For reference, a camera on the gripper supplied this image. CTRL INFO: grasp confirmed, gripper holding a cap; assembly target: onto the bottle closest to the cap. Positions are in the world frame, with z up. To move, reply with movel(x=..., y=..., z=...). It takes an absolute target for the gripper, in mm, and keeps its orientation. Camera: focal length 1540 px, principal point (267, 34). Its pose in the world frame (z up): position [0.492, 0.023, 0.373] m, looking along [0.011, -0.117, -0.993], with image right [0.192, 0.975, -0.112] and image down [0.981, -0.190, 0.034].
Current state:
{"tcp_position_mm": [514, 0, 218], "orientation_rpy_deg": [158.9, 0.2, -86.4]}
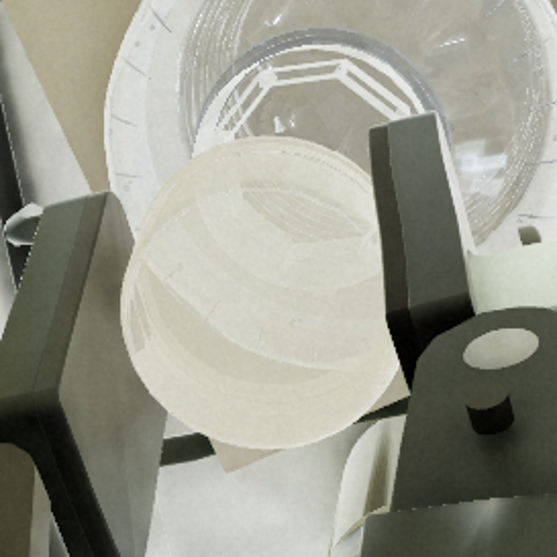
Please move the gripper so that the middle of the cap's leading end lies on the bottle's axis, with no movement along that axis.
movel(x=505, y=6, z=218)
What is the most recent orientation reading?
[158.9, 0.2, -86.4]
